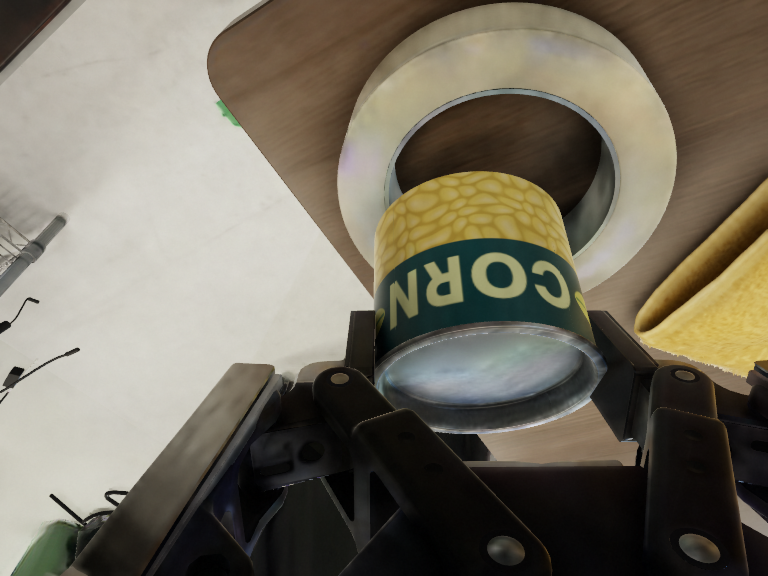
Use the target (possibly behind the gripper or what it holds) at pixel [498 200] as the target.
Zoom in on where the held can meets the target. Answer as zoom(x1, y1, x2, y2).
zoom(200, 0, 640, 440)
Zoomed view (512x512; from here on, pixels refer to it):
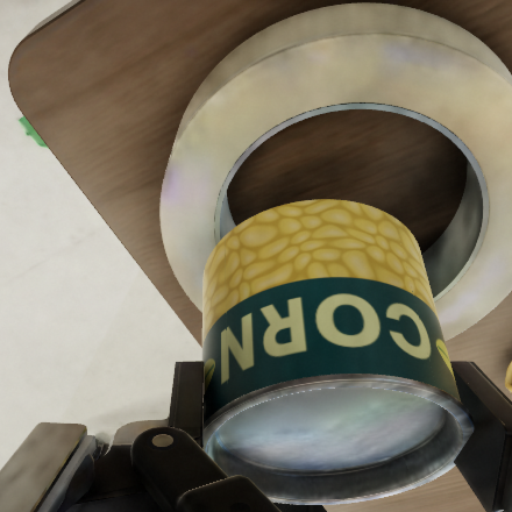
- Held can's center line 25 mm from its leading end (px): (318, 349)
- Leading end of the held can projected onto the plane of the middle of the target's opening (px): (310, 255)
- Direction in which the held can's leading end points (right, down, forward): [0.00, -0.80, 0.59]
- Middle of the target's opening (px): (346, 233)
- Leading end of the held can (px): (310, 280)
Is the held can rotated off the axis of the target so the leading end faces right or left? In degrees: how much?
3.9 degrees left
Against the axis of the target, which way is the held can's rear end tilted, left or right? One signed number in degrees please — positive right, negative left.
+3.9
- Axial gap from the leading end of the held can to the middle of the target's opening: 12 mm
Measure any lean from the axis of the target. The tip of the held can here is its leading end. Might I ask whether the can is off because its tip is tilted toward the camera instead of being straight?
Yes
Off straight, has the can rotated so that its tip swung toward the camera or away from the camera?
Toward the camera
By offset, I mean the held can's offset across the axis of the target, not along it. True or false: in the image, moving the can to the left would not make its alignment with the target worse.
False
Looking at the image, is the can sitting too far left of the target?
Yes
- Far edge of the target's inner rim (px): (349, 328)
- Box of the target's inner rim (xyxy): [218, 108, 483, 327]
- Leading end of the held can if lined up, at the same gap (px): (349, 257)
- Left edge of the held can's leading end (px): (204, 292)
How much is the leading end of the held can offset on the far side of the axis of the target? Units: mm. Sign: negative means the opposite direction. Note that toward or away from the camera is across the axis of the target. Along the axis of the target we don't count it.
+7
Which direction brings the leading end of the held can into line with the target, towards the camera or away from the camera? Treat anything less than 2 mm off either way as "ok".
Towards
